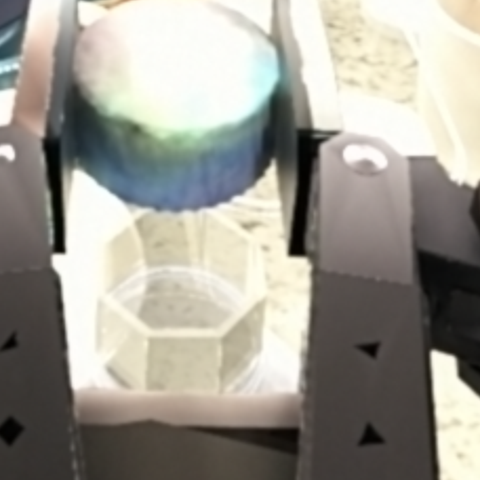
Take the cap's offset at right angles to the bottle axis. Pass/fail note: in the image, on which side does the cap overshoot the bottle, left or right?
Left
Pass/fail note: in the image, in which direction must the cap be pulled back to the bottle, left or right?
Right
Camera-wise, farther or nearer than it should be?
Farther
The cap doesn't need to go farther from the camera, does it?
No, it doesn't.
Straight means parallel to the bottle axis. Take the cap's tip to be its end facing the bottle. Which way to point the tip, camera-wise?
Toward the camera.
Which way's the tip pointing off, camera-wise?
Away from the camera.
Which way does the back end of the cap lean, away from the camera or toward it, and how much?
Toward the camera, 4 degrees.
